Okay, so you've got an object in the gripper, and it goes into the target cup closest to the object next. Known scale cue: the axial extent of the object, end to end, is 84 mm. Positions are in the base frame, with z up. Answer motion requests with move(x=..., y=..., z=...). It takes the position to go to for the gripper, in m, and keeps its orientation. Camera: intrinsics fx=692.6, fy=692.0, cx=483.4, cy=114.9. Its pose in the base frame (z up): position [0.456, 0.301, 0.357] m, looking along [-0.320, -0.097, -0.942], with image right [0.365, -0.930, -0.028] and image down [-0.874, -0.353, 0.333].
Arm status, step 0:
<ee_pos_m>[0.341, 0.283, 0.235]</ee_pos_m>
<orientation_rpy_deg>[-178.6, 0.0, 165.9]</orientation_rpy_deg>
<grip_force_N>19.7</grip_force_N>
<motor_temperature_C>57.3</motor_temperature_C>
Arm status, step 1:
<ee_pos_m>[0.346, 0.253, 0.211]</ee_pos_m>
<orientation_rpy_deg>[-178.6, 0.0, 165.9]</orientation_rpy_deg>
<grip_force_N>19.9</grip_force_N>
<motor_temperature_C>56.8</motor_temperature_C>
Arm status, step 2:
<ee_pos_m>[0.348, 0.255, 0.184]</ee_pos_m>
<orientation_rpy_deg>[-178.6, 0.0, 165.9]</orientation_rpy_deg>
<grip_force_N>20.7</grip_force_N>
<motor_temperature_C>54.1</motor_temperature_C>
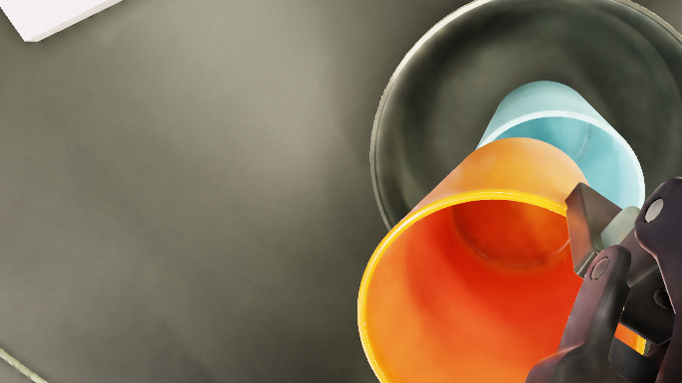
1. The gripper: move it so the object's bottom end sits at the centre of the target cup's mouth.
move(x=0.343, y=0.236, z=0.154)
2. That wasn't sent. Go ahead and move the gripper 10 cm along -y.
move(x=0.348, y=0.155, z=0.184)
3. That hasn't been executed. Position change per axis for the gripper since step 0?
[0.007, -0.028, -0.051]
